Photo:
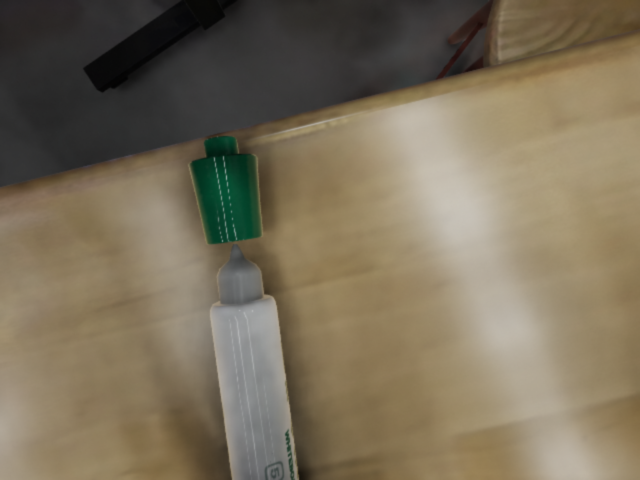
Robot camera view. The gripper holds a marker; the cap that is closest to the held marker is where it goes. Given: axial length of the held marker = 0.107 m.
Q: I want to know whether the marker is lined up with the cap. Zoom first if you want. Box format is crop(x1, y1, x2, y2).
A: crop(110, 210, 310, 410)
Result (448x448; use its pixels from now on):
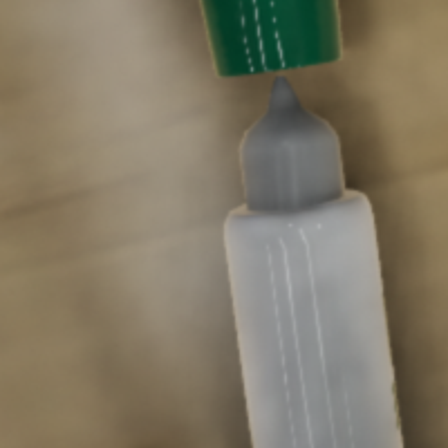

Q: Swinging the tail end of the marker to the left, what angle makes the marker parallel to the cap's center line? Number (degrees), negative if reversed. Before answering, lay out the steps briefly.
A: Leading end at [280, 76]
30 mm back along its center line: [312, 324]
If it were straight, that would be at [316, 323]
The difference has a component of 4.5 px to the left
At about 8.47 px/mm, that's 4.5 / 8.47 = 0.5 mm
Its tail end leans asin(0.5 / 30) = 1° that way, so its leading end points to the right
Answer: -1

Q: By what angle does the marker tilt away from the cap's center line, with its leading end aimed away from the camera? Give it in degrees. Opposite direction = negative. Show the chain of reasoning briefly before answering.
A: Leading end at [280, 76]
30 mm back along its center line: [312, 324]
If it were straight, that would be at [316, 323]
The difference has a component of 0.7 px nearer to the camera
At about 2.17 px/mm, that's 0.7 / 2.17 = 0.3 mm
Its tail end leans asin(0.3 / 30) = 1° that way, so its leading end points further from the camera
Answer: 1

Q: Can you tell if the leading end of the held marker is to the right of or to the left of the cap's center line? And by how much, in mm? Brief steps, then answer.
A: Leading end at [280, 76], cap at [280, 68]
Gap along the axis ≈ 0.9 mm
Pushed straight in, it lands at [278, 69]
Its miss has a component of 1.4 px to the left
Scale that way ≈ 8.5 px/mm
Offset = 1.4 / 8.5 = 0.2 mm
Answer: 0.2 mm left

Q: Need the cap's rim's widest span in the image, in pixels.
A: 115

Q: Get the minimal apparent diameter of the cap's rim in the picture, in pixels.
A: 3

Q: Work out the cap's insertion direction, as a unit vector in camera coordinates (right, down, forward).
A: [-0.14, -0.99, -0.05]

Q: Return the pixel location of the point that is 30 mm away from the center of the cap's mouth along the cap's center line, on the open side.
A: [316, 312]
